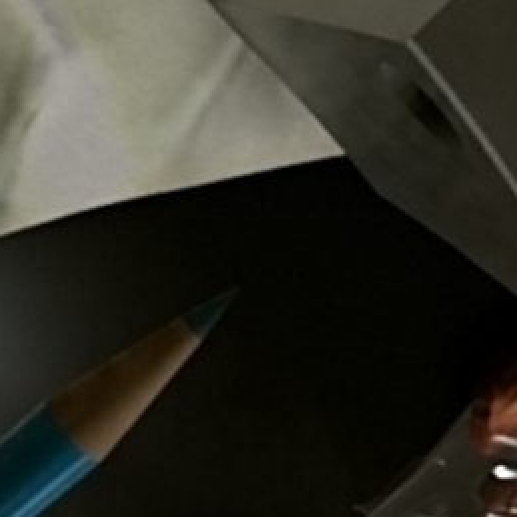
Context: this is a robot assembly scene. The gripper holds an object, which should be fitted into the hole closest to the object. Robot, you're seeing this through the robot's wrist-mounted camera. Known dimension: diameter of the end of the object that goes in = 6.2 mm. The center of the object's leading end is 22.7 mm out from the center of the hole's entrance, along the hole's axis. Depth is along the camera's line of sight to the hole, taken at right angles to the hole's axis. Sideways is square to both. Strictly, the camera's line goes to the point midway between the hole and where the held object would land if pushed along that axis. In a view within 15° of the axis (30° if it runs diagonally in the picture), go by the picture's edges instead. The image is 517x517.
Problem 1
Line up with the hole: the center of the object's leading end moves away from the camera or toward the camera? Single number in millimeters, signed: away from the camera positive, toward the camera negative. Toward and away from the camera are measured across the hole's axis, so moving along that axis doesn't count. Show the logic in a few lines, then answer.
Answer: Leading end at (243, 283), hole at (422, 108)
Gap along the axis ≈ 22.7 mm
Pushed straight in, it lands at (428, 109)
Its miss has a component of 4.1 px toward the camera
Scale that way ≈ 2.52 px/mm
Offset = 4.1 / 2.52 = 1.6 mm
=> 1.6
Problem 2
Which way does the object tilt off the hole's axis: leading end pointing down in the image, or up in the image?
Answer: down
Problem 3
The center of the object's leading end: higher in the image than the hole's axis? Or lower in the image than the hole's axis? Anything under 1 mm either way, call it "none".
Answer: none
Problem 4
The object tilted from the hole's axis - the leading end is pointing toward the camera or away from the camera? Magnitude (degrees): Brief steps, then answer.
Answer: If it were straight, the object would be seen about 92° from end-on
It's seen about 91° from end-on
Its rear end leans 92 - 91 = 1° toward the camera, so its leading end points away from the camera
=> away, 1 deg
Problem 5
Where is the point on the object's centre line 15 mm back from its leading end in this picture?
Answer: (115, 393)
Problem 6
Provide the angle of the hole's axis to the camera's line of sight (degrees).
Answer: 77 deg
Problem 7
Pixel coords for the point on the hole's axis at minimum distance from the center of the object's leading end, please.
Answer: (240, 279)
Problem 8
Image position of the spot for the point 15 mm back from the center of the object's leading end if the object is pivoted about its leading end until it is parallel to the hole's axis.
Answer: (119, 397)
